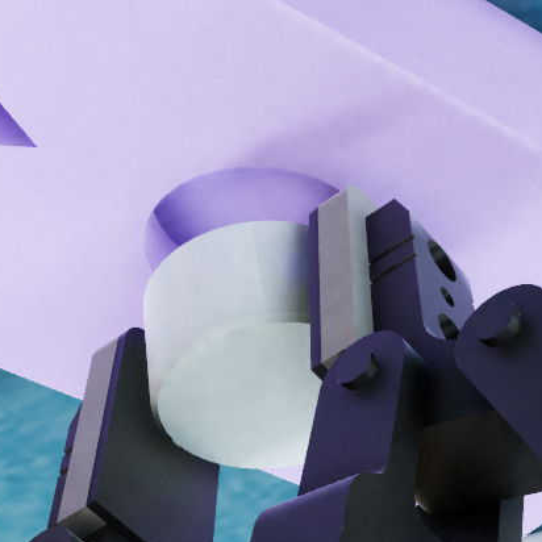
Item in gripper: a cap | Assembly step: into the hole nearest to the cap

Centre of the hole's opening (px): [262, 251]
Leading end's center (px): [260, 302]
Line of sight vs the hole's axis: 46.5 degrees
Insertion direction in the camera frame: [0.00, -0.69, 0.72]
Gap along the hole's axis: 14.3 mm
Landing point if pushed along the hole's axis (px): [264, 233]
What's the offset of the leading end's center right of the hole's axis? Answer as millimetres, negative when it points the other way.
0.2
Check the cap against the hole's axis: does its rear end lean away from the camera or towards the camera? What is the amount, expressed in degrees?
1.1 degrees towards
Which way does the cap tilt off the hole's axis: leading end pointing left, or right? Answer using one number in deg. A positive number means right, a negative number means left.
-8.6
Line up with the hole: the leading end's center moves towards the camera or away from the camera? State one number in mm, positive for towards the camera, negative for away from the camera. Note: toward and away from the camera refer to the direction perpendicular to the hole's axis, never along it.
-4.1
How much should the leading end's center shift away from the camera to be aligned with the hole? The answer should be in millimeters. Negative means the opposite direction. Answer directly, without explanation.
4.1
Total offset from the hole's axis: 4.1 mm
